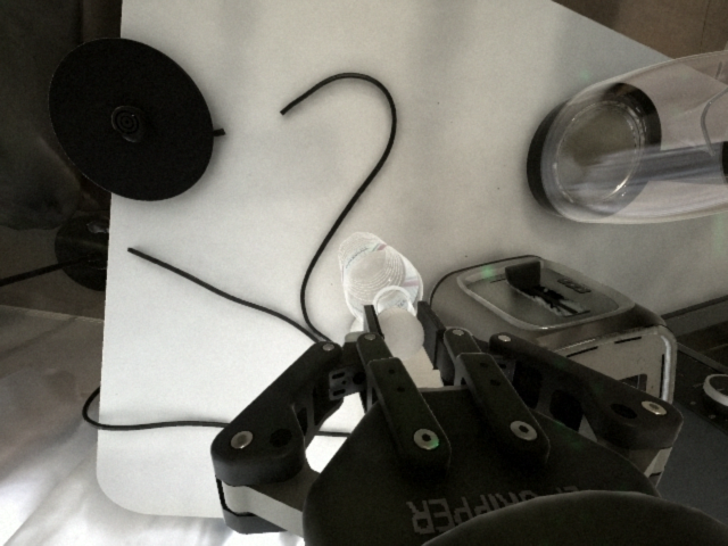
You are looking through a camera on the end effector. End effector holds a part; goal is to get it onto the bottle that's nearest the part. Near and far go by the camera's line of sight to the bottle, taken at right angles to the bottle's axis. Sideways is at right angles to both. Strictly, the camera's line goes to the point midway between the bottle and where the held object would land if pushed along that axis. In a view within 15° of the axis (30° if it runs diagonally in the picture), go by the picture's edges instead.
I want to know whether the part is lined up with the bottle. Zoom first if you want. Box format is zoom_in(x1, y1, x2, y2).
zoom_in(320, 280, 440, 400)
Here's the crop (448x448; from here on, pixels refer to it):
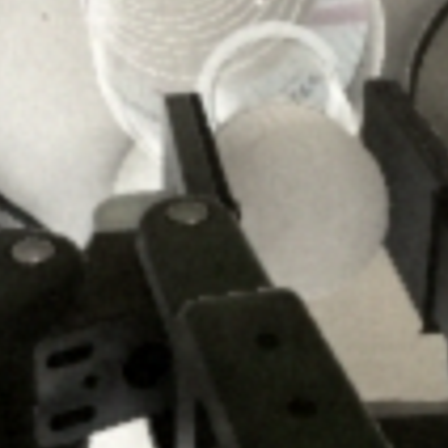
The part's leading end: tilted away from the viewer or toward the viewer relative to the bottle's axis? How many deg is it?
Away, 11.1°
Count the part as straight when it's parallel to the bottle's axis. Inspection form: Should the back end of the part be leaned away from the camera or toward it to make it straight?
The back end should be leaned 11.1° away from the camera.
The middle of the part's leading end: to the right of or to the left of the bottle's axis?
Left
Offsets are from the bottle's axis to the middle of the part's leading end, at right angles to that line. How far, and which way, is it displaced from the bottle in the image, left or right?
6.3 mm left
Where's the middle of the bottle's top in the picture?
[291, 131]
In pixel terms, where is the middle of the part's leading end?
[277, 181]
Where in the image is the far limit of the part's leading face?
[318, 251]
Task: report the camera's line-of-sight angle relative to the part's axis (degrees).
18.9°
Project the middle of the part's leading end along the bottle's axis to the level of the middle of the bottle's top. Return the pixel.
[261, 151]
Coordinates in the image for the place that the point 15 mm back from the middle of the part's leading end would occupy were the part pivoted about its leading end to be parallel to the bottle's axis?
[301, 227]
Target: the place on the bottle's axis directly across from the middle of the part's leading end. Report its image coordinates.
[309, 160]
